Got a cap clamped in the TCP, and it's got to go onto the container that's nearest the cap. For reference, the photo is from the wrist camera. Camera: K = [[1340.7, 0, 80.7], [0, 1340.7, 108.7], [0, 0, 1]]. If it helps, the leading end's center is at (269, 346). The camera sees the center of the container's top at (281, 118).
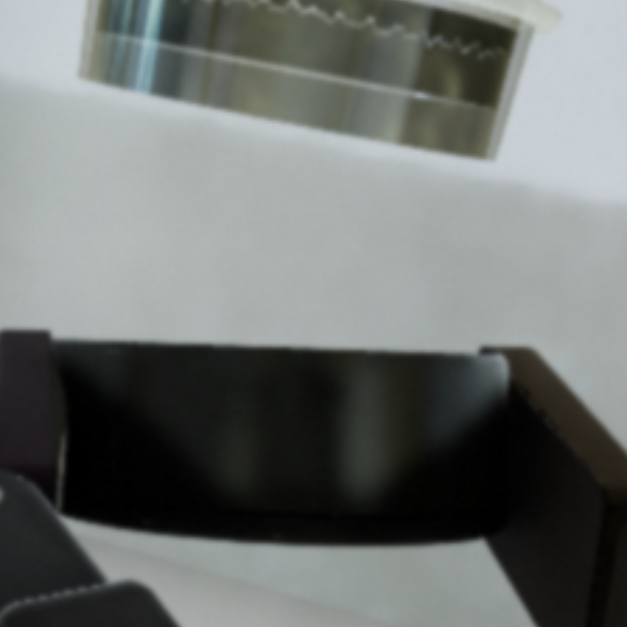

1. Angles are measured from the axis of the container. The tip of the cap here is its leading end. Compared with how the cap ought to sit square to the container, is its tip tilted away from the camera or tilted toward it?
Away from the camera

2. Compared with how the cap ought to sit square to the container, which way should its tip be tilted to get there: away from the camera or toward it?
Toward it
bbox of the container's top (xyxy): [77, 77, 496, 161]
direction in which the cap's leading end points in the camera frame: [0.04, -0.98, 0.17]
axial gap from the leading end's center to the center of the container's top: 27.5 mm
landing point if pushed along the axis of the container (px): (315, 123)
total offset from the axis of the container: 6.3 mm
